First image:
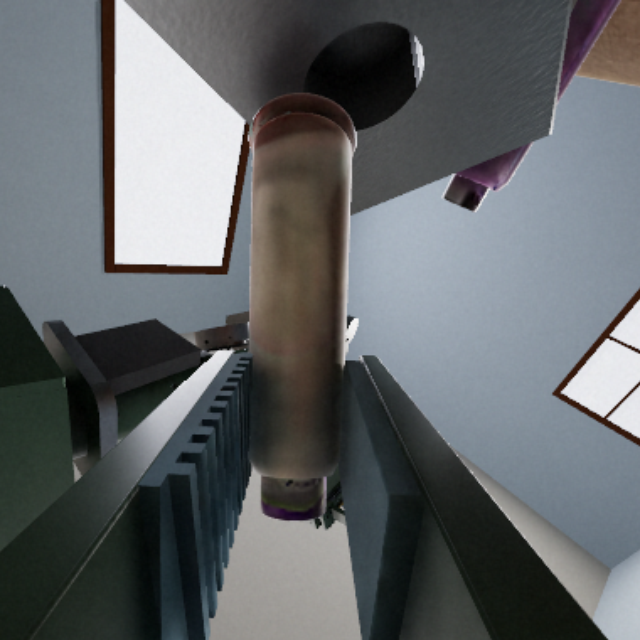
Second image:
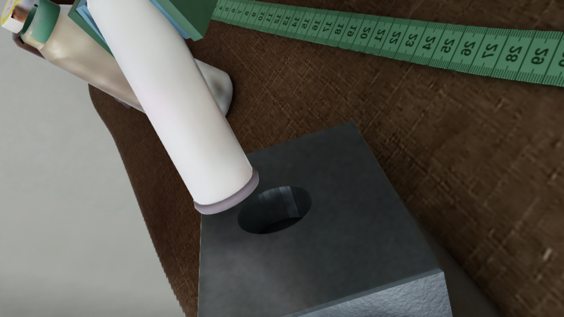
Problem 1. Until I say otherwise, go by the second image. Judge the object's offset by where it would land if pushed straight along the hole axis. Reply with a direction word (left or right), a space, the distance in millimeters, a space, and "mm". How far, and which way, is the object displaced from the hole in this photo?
left 12.1 mm
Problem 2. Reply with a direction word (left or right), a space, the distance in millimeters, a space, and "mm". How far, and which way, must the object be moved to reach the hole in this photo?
right 12.1 mm
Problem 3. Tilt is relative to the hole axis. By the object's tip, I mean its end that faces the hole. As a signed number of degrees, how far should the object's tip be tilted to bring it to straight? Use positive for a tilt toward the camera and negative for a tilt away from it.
-5.1°
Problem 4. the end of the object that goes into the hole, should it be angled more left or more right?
left
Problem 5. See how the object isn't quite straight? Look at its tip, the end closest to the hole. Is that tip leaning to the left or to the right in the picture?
Right
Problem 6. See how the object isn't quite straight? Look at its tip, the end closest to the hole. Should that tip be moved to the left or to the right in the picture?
Left
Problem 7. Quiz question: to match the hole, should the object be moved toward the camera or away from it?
Toward it
